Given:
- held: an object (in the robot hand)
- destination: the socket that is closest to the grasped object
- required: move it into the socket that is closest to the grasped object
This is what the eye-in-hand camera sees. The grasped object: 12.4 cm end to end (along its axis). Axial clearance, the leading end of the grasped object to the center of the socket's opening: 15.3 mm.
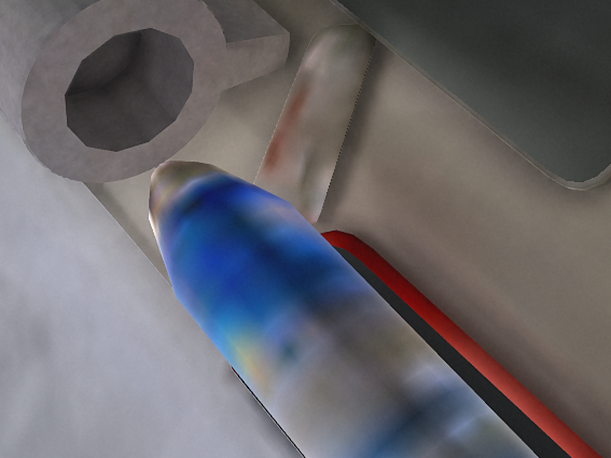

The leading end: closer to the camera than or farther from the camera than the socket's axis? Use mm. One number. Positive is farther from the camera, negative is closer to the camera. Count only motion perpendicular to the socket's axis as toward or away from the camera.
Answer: 4.1
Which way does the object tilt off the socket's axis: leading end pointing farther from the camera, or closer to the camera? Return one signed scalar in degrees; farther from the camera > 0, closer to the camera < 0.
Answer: 0
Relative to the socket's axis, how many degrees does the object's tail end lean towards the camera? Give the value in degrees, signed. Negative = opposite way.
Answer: 0
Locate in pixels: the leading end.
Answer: (165, 174)
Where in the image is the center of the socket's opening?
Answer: (132, 93)
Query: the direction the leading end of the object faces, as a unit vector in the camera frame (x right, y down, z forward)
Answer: [-0.64, -0.65, 0.41]
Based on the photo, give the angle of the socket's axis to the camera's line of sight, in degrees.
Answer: 45°
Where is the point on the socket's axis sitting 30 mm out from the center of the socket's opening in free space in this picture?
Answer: (226, 196)
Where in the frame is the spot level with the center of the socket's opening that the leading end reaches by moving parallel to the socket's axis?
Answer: (121, 123)
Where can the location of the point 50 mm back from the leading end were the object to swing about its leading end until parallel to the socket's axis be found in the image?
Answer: (344, 379)
